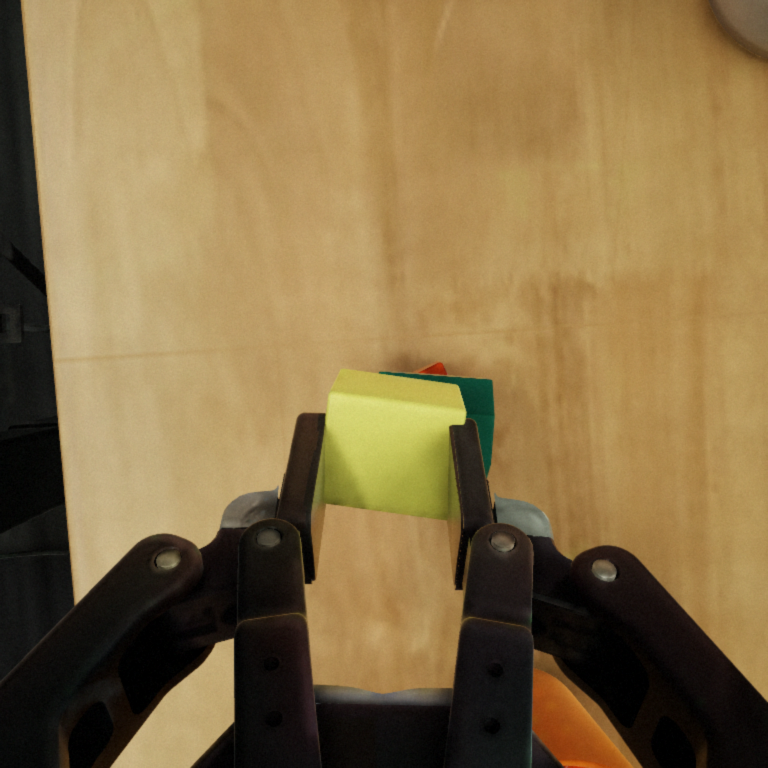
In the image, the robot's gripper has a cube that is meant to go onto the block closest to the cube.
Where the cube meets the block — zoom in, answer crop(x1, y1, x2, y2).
crop(230, 230, 610, 610)
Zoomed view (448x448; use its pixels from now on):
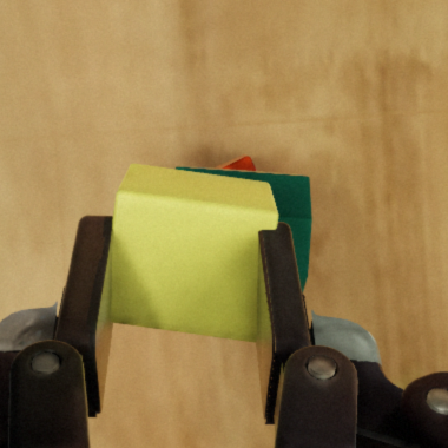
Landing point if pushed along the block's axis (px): (192, 224)
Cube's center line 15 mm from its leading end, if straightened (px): (191, 241)

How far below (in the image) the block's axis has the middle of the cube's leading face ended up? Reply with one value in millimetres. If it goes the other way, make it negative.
-5.0

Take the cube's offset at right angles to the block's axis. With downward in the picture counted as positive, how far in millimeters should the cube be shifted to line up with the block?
+5.0 mm

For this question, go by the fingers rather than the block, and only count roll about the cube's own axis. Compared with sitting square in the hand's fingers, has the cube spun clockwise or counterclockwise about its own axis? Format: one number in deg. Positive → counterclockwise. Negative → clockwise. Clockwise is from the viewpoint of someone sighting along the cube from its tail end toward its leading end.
-7

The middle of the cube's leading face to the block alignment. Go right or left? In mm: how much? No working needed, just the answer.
Right, 12.9 mm

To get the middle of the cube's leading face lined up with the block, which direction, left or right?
Right

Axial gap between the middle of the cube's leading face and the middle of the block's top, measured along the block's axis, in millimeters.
Hard to tell when looking along the axis: about 5 to 28 mm. A side view would help.
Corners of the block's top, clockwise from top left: (171, 206), (313, 218), (308, 280), (166, 269)

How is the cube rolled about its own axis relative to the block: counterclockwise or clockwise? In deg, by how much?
Clockwise, 3°

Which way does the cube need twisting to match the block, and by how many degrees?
Counterclockwise, 3°
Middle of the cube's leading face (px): (191, 233)
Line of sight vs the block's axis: 8°
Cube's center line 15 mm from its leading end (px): (191, 243)

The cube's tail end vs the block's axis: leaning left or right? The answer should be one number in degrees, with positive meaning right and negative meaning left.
0
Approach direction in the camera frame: [0.02, -0.05, 1.00]

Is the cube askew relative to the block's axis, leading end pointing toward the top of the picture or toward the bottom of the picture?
Up
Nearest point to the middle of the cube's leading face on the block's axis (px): (244, 254)
